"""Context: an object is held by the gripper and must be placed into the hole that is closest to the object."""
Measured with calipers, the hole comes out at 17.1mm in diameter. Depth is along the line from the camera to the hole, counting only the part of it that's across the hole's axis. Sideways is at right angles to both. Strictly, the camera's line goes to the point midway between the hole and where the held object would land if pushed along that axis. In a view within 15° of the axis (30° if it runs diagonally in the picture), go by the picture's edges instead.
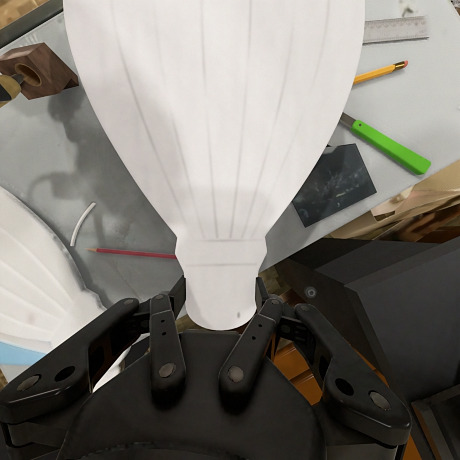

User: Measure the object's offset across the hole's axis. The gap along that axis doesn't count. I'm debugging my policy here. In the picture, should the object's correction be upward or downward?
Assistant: Downward
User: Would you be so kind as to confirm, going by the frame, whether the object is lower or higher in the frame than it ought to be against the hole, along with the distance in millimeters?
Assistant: Higher, 2.4 mm
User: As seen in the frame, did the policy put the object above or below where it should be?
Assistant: Above
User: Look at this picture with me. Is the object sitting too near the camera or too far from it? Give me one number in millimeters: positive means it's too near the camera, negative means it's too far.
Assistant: -2.6 mm
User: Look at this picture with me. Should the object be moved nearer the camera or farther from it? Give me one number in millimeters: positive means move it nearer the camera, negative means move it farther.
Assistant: +2.6 mm
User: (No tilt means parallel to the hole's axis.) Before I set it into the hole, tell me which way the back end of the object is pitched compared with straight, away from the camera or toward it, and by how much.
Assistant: Away from the camera by 8°
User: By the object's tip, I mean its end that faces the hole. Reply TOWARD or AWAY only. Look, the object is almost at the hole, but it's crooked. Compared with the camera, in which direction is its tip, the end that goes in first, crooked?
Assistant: TOWARD
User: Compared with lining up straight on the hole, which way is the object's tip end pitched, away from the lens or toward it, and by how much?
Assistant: Toward the lens, 8°
